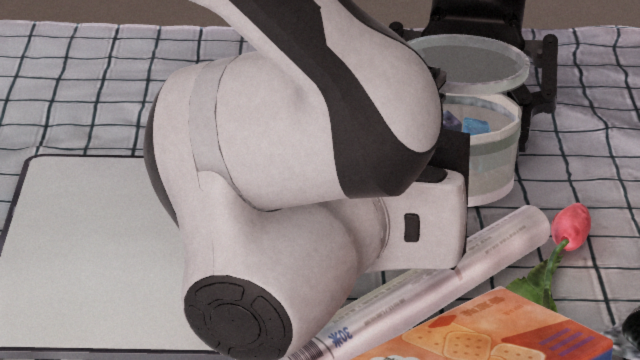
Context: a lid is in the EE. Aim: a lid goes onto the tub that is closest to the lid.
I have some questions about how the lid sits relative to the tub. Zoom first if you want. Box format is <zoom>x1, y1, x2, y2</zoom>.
<zoom>350, 0, 550, 200</zoom>
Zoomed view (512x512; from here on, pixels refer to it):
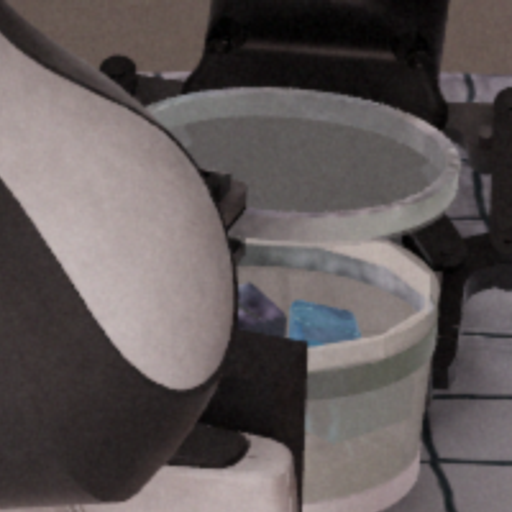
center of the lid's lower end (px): x=282, y=180
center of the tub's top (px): x=276, y=283
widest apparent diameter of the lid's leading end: 345 px
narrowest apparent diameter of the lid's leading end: 129 px
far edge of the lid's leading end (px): x=286, y=117
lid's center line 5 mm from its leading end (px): x=283, y=164
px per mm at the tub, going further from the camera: 1.3
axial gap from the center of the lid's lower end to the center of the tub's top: 33.9 mm
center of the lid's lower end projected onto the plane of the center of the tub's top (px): x=277, y=285
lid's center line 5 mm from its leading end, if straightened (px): x=283, y=164
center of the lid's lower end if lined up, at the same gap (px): x=281, y=178
